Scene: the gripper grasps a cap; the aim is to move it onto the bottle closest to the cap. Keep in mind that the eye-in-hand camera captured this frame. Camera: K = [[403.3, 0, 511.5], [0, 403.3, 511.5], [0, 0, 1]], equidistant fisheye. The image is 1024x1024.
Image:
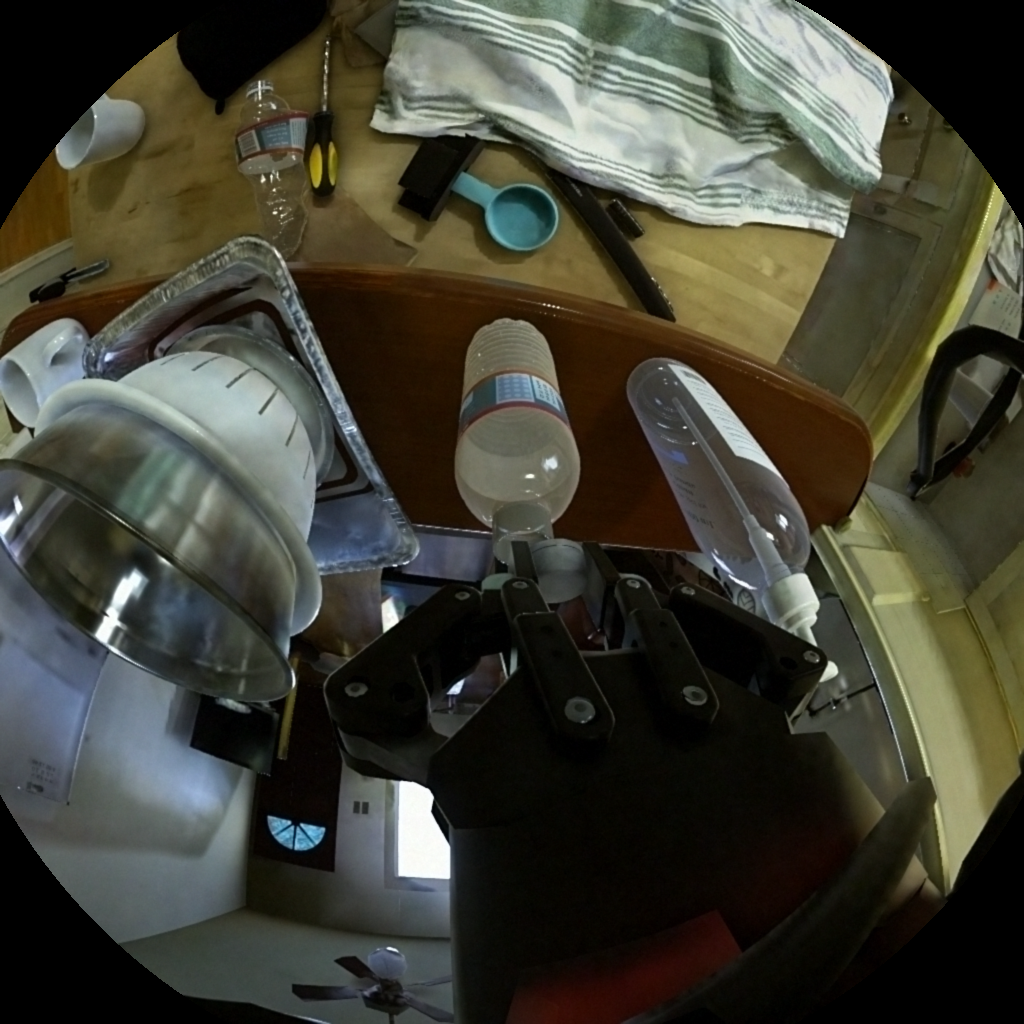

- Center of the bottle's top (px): (523, 548)
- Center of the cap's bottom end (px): (552, 558)
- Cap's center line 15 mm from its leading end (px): (557, 587)
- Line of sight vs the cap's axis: 53 degrees
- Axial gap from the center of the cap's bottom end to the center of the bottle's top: 1.8 mm
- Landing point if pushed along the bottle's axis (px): (552, 554)
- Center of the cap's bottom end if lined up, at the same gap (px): (524, 552)
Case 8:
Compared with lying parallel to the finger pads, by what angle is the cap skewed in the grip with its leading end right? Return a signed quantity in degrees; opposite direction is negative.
-1
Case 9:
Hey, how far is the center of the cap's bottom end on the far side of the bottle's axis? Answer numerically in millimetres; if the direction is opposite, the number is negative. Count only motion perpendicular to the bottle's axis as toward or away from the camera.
6.2
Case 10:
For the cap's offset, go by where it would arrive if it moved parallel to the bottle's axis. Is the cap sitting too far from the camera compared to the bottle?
Yes
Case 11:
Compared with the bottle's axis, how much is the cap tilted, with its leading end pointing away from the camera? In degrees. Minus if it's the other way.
1
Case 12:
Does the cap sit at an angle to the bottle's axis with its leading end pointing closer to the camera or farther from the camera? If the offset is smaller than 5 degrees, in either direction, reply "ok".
ok
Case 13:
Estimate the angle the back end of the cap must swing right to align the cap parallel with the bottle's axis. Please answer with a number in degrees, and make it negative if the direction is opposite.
-1
